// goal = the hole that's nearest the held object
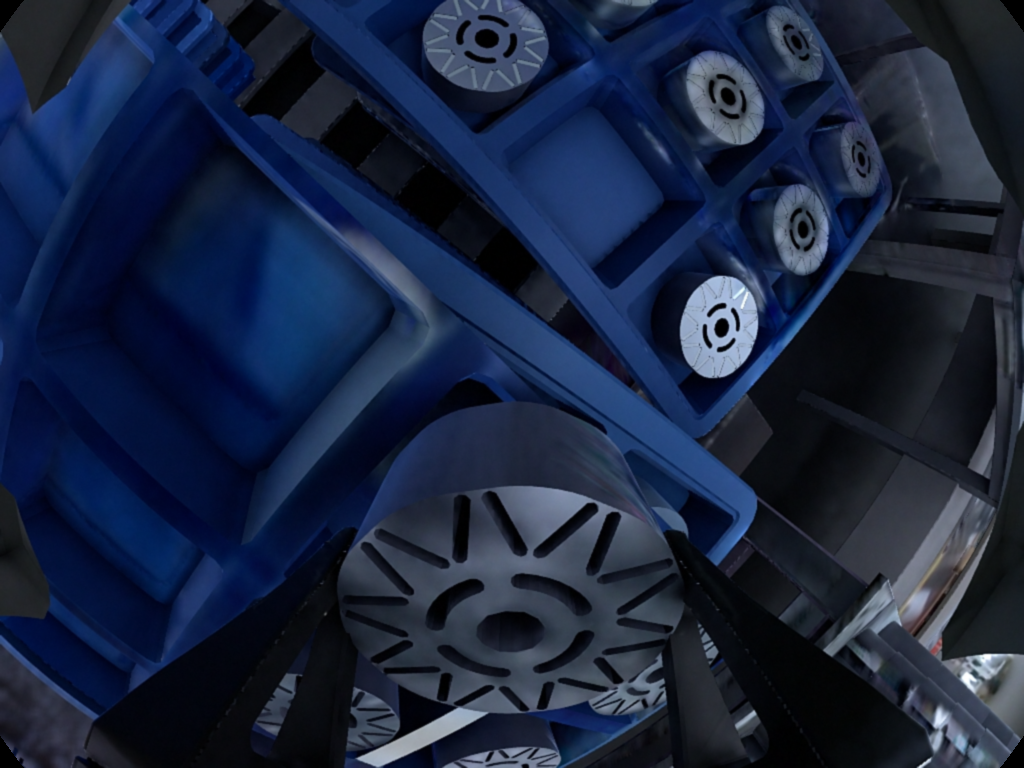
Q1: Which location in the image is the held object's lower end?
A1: [510, 523]
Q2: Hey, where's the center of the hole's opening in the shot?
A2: [487, 572]
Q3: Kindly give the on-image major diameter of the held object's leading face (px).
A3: 255 px
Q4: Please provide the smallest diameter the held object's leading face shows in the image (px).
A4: 207 px
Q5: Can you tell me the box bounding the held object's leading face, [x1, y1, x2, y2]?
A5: [383, 402, 638, 609]
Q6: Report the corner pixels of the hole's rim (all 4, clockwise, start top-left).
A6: [476, 361], [672, 546], [495, 686], [275, 574]
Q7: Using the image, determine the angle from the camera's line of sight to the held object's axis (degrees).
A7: 36 degrees
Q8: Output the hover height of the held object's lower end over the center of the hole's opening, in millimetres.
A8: 12.3 mm
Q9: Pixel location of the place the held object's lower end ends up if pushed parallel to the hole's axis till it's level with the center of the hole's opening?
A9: [502, 501]
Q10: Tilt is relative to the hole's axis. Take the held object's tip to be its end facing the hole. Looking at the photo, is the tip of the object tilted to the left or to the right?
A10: To the right.
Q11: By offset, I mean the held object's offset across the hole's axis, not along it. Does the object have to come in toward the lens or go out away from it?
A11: out
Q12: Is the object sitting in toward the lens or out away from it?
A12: in
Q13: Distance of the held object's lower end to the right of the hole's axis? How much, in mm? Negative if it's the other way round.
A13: 11.5
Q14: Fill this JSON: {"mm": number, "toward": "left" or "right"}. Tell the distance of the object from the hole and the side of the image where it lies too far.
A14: {"mm": 11.5, "toward": "right"}
